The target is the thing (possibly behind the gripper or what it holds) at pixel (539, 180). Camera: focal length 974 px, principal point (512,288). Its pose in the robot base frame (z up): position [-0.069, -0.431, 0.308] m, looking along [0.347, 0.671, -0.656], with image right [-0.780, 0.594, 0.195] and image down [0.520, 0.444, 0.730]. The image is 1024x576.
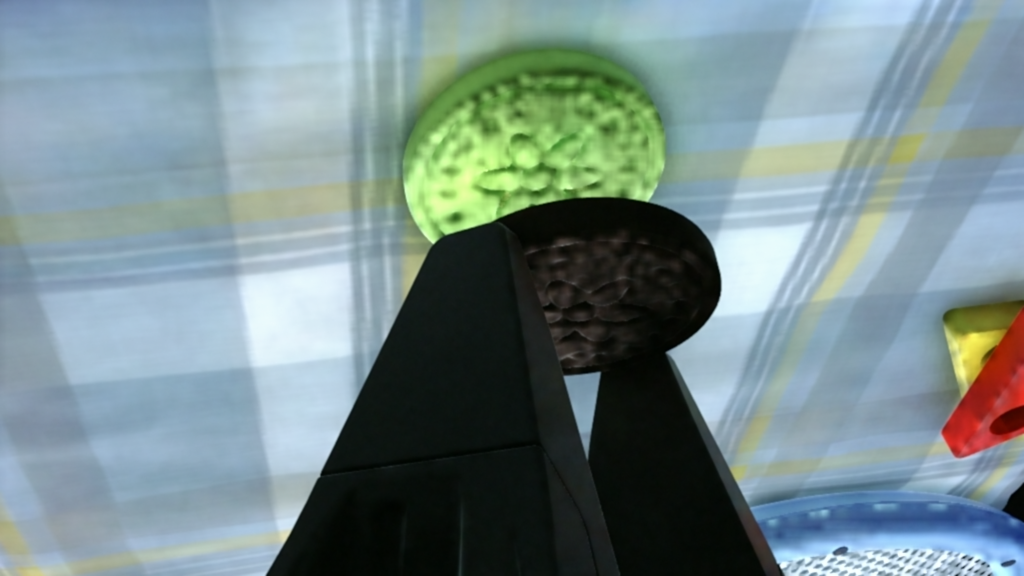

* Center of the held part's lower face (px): (576,278)
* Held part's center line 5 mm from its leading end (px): (581,308)
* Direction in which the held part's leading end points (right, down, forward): [-0.12, -0.86, 0.49]
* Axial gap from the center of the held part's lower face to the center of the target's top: 25.8 mm
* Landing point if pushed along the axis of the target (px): (538,163)
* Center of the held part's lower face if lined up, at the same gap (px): (576,295)
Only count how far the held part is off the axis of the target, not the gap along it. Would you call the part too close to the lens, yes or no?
Yes
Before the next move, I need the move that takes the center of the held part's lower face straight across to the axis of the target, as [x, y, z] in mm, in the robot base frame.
[2.1, 3.2, 0.0]
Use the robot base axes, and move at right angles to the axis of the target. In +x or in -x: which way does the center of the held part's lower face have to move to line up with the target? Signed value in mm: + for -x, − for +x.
-2.1
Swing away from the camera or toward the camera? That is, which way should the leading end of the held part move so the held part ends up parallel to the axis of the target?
Away
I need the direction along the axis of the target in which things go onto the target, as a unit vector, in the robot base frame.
[0.00, 0.00, -1.00]
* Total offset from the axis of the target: 3.8 mm
